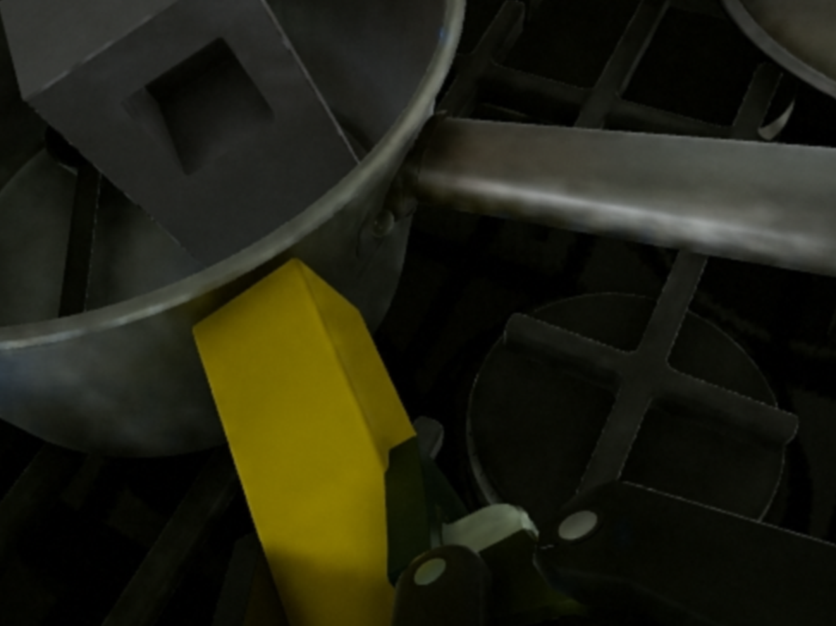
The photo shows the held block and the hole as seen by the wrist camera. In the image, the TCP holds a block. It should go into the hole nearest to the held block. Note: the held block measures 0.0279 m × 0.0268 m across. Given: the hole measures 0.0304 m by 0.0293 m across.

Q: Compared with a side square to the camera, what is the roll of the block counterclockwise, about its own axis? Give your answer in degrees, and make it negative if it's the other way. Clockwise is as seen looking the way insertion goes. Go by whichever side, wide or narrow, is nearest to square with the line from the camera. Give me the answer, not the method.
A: +20.9
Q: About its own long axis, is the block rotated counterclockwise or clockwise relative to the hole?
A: counterclockwise
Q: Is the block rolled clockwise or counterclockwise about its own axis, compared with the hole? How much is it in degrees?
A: 6.3° counterclockwise
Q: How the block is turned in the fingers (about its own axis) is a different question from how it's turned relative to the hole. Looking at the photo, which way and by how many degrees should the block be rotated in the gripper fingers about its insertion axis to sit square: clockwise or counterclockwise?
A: clockwise, 3.0°
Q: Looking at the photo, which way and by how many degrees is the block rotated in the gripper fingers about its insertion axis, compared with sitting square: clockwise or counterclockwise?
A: counterclockwise, 3.0°
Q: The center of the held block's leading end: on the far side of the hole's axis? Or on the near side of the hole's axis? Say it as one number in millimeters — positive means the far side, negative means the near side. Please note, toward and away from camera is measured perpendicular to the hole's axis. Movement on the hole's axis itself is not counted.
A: +1.8
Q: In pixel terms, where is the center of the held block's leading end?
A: [278, 317]
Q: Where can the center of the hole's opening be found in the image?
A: [202, 111]
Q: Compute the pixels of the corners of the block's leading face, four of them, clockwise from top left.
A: [188, 326], [295, 253], [359, 308], [264, 370]
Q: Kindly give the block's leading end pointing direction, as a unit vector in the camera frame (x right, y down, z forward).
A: [-0.35, -0.80, 0.49]
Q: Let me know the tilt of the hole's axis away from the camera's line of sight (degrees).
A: 40.1
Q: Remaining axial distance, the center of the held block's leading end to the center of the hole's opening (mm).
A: 65.5 mm
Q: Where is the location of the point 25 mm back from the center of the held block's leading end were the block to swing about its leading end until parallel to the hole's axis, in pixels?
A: [318, 413]
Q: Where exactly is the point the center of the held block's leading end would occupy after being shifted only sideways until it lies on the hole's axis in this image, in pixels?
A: [286, 308]
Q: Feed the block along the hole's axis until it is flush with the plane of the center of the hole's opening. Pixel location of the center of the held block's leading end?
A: [196, 120]
